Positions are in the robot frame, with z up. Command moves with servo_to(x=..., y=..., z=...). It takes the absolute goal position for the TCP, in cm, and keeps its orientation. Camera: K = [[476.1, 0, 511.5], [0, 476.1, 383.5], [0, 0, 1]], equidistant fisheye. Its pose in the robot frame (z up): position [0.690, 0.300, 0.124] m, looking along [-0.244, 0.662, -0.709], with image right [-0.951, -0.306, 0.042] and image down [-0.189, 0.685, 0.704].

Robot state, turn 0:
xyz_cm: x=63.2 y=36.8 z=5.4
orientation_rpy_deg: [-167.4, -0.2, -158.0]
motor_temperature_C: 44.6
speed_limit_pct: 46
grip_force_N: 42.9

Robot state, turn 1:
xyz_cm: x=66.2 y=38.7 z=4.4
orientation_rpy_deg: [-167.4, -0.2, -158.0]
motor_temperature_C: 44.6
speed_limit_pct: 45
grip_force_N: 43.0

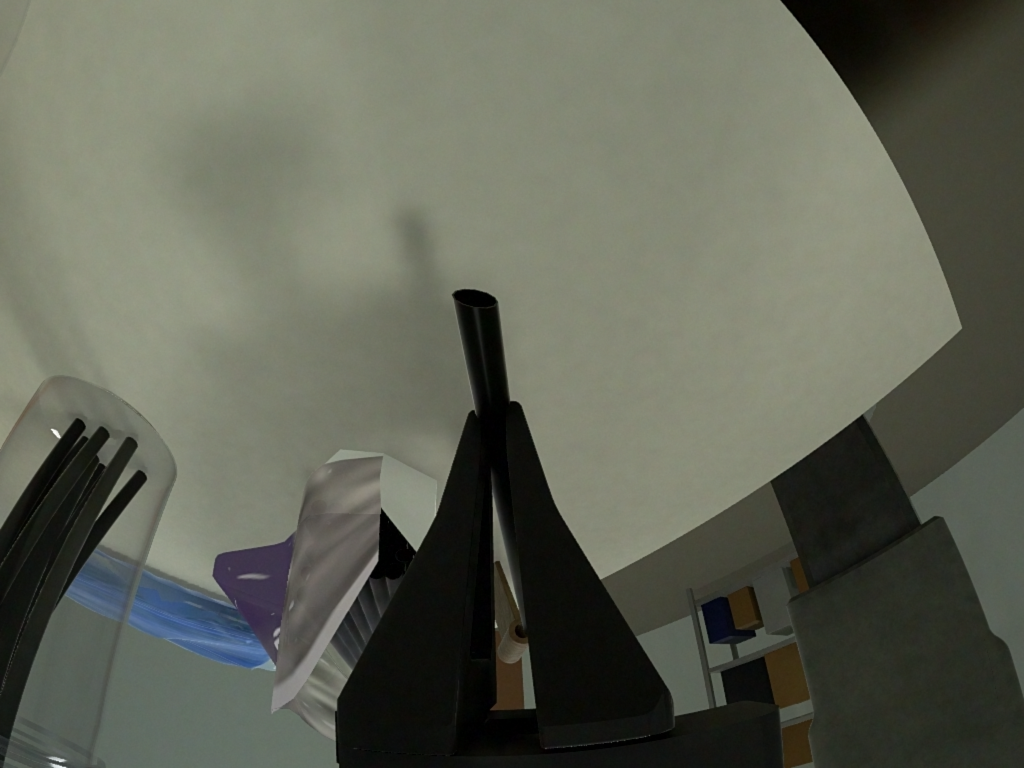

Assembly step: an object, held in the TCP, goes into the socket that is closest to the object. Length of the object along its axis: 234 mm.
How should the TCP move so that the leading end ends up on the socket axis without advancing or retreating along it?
servo_to(x=66.5, y=38.8, z=4.3)
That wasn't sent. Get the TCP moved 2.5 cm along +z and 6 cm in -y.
servo_to(x=66.2, y=32.7, z=6.9)
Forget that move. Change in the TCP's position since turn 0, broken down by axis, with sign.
x=3.0 y=1.9 z=-1.0
